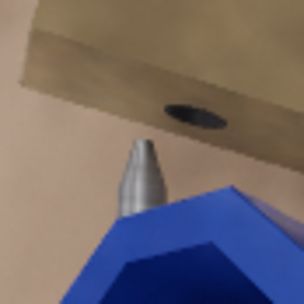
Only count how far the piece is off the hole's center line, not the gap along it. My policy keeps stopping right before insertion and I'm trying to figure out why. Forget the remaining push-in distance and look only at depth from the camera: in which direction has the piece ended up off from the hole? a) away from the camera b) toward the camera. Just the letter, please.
a
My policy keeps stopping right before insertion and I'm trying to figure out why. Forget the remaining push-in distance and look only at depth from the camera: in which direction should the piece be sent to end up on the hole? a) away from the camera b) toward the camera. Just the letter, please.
b
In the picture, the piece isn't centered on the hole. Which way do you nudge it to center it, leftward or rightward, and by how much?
Rightward, 6.3 mm
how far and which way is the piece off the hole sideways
6.3 mm left
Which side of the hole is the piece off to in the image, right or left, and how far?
Left, 6.3 mm
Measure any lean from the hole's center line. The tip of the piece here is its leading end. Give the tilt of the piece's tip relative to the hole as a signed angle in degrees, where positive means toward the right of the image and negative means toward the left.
-14°
